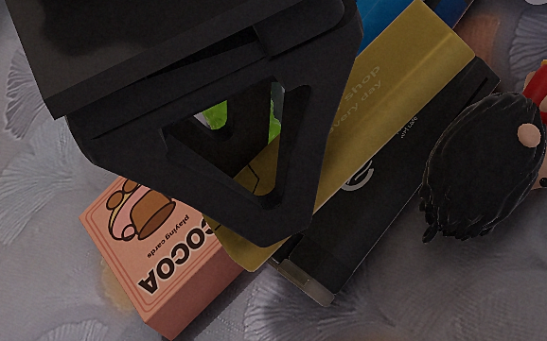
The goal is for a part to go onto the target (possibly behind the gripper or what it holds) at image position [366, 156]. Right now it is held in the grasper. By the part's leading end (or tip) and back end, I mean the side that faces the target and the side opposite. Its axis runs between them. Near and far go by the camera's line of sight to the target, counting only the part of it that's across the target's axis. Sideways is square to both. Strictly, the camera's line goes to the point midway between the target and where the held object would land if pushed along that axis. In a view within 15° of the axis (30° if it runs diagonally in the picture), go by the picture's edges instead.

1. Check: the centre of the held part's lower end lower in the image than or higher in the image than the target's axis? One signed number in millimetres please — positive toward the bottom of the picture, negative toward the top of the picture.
1.5

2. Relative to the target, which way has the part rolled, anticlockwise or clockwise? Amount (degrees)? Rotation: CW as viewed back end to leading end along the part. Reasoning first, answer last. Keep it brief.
Across its leading end, its midline runs from [238, 252] to [458, 37]
Matched to the target, that would run from [254, 269] to [439, 24]
So it's rolled about 12° clockwise
Final answer: Clockwise, 12°

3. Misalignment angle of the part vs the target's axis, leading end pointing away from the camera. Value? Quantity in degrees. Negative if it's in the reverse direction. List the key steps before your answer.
If it were straight, the part would be seen about 45° from end-on
It's seen about 46° from end-on
Its back end leans 46 - 45 = 1° further from the camera, so its leading end points nearer to the camera
Final answer: -1

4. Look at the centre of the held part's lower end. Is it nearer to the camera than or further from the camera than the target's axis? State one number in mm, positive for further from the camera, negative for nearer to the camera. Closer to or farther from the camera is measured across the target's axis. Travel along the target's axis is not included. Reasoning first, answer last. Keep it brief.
Leading end at [347, 146], target at [366, 156]
Gap along the axis ≈ 17.8 mm
Pushed straight on, it lands at [382, 177]
Its miss has a component of 26.0 px nearer to the camera
Scale that way ≈ 2.67 px/mm
Offset = 26.0 / 2.67 = 9.7 mm
Final answer: -9.7

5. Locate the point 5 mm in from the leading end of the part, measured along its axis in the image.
[336, 136]

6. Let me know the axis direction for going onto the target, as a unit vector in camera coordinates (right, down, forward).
[0.57, 0.49, 0.66]
